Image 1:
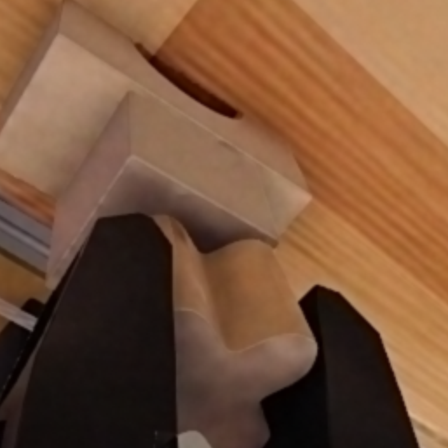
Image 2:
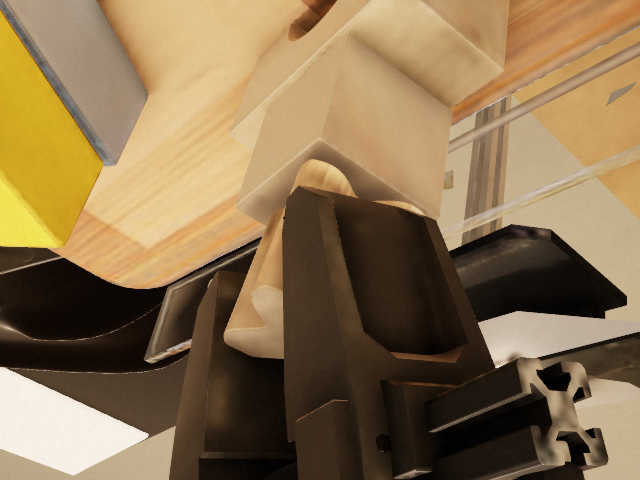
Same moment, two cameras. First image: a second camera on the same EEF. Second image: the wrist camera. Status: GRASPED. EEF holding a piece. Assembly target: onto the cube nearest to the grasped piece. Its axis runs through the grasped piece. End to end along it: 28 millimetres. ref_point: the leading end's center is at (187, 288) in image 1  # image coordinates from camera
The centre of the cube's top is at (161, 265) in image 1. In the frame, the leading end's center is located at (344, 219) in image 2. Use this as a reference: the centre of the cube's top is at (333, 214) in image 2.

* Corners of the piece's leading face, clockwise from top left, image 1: (142, 207), (279, 244), (226, 358), (99, 331)
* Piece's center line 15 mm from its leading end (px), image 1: (200, 339)
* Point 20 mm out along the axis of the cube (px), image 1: (168, 337)
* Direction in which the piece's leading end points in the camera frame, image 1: [-0.14, -0.55, 0.82]
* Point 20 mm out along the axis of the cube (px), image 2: (312, 301)
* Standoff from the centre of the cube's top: 4 mm
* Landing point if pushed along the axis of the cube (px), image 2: (347, 203)
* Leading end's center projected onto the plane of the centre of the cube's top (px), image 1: (186, 276)
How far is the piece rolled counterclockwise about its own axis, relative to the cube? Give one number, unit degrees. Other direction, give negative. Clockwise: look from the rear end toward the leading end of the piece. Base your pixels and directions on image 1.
+14
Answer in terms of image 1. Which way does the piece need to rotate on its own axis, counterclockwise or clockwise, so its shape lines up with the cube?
Clockwise
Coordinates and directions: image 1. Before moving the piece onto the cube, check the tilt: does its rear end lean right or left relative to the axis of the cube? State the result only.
Right
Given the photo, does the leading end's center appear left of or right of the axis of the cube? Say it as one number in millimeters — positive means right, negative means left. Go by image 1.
+4
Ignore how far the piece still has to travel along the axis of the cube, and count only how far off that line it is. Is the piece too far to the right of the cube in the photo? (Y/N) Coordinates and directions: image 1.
Y
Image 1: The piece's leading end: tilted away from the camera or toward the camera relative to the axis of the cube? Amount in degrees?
Away, 3°
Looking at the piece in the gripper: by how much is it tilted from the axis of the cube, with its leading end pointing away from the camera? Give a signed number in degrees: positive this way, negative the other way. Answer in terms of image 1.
+3
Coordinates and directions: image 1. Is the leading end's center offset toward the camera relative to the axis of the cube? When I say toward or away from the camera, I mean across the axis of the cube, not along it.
No
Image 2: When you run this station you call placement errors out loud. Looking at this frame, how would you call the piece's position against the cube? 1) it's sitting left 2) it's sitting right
2
